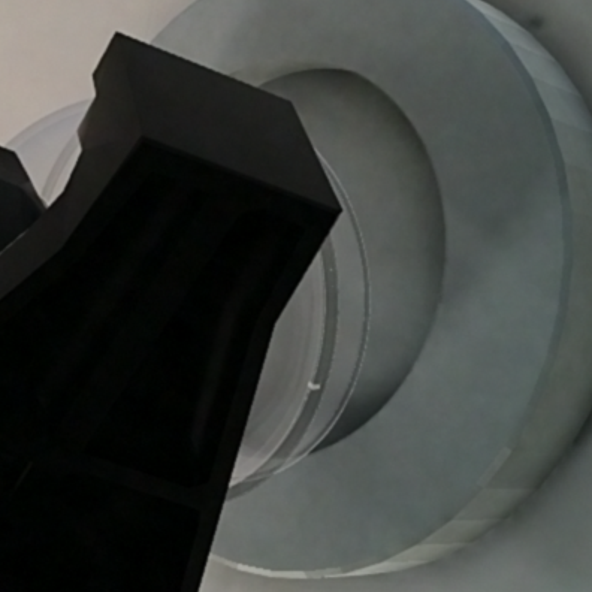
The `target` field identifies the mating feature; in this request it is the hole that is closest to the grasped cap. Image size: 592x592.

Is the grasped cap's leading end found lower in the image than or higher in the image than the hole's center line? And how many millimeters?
9.7 mm lower

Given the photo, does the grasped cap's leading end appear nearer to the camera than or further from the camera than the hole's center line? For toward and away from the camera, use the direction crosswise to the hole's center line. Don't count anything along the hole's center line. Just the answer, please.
Further

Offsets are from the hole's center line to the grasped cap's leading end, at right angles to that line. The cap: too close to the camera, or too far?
Too far

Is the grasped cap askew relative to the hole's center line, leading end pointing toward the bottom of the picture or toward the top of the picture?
Up

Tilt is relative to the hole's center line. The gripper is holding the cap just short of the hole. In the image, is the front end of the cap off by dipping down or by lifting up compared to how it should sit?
up

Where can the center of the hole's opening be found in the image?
(261, 253)

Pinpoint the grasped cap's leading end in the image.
(210, 290)

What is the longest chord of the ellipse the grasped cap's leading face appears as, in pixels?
377

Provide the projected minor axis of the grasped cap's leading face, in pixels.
284

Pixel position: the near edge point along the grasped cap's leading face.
(371, 321)

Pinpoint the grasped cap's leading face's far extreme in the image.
(86, 266)

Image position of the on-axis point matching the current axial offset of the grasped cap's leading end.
(242, 249)

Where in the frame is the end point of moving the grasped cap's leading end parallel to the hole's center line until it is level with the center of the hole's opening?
(229, 293)
